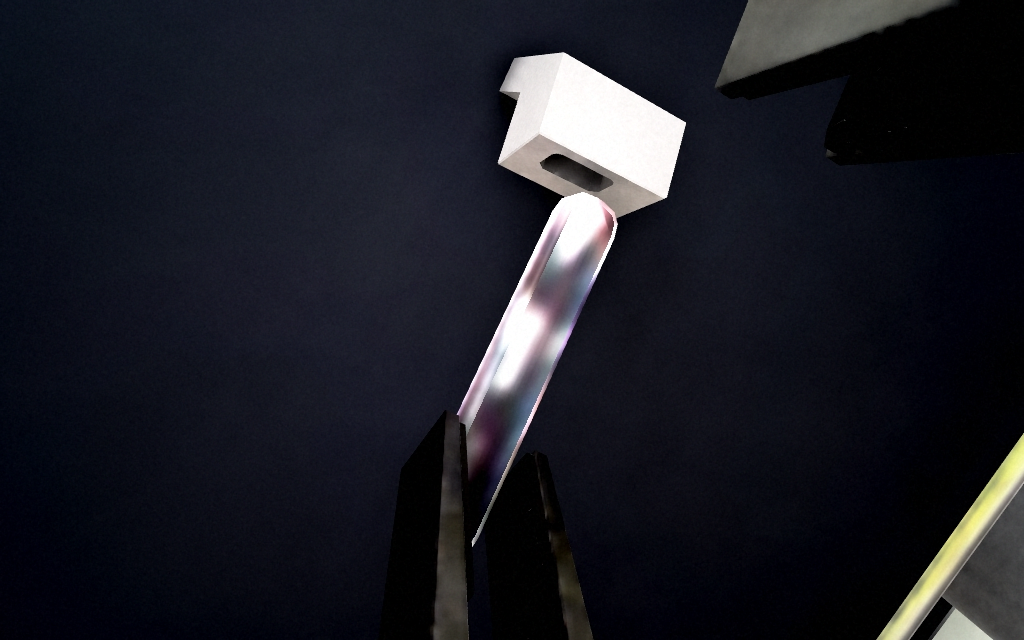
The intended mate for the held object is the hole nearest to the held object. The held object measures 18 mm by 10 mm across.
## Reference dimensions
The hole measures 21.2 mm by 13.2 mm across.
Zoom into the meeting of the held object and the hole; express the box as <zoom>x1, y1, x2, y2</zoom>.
<zoom>420, 80, 830, 490</zoom>
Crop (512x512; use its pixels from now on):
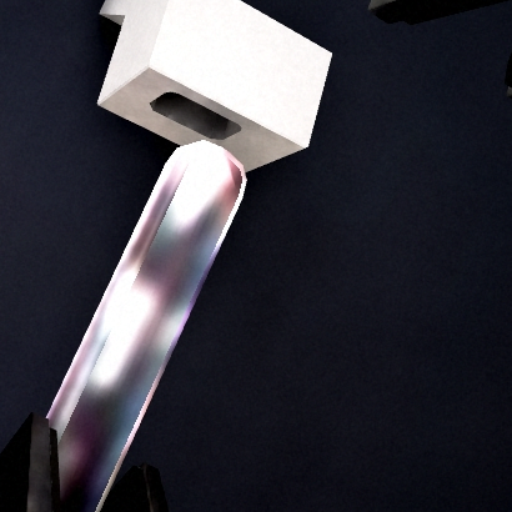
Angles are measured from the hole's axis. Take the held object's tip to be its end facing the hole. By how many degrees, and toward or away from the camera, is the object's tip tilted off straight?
4 degrees, toward the camera.
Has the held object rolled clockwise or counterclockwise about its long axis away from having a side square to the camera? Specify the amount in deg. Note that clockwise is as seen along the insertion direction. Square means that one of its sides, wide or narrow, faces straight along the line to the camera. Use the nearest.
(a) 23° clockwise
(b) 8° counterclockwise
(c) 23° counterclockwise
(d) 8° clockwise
a
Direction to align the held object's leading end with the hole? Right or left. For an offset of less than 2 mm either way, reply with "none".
left
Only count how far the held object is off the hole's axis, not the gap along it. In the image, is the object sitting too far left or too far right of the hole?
Right
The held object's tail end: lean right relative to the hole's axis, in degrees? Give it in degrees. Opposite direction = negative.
-9
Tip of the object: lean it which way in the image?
Left
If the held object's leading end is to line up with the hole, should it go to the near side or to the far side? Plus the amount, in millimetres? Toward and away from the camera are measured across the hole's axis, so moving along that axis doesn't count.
far side, 7.2 mm
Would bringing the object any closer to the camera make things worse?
Yes
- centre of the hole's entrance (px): (194, 117)
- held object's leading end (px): (218, 150)
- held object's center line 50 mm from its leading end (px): (125, 350)
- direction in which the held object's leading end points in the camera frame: [0.42, -0.90, 0.14]
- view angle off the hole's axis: 64°
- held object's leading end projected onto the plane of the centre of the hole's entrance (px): (229, 112)
